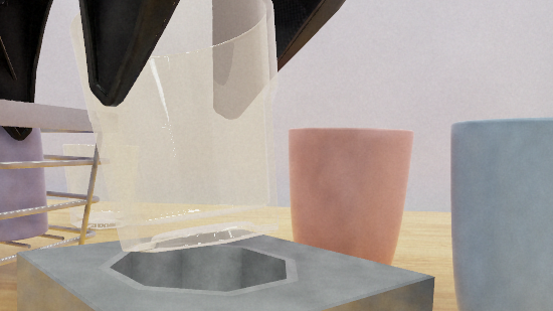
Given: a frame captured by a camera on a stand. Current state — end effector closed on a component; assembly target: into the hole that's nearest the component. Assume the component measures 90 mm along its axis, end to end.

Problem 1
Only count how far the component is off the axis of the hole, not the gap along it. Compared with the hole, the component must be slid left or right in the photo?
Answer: Left
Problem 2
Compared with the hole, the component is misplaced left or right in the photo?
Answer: Right
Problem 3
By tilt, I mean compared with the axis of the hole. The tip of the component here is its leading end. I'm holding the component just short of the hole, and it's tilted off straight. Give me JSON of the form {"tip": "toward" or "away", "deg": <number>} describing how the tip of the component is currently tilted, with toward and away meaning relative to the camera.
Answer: {"tip": "toward", "deg": 6}
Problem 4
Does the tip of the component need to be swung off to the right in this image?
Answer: No.
